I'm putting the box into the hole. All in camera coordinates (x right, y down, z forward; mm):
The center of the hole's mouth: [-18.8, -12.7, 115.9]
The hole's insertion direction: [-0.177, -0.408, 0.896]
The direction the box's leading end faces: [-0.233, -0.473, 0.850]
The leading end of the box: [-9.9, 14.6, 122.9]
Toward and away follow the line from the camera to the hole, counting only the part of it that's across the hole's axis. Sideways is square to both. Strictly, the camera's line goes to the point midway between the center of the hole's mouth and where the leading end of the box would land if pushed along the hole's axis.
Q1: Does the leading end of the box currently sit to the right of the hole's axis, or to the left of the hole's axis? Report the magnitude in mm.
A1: 5.1 mm right

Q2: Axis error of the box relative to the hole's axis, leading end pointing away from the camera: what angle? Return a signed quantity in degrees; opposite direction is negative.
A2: -4.8

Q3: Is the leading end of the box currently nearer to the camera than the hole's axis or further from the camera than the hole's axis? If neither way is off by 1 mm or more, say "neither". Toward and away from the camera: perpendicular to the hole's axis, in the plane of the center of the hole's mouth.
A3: further

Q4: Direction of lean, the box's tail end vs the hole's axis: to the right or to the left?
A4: right
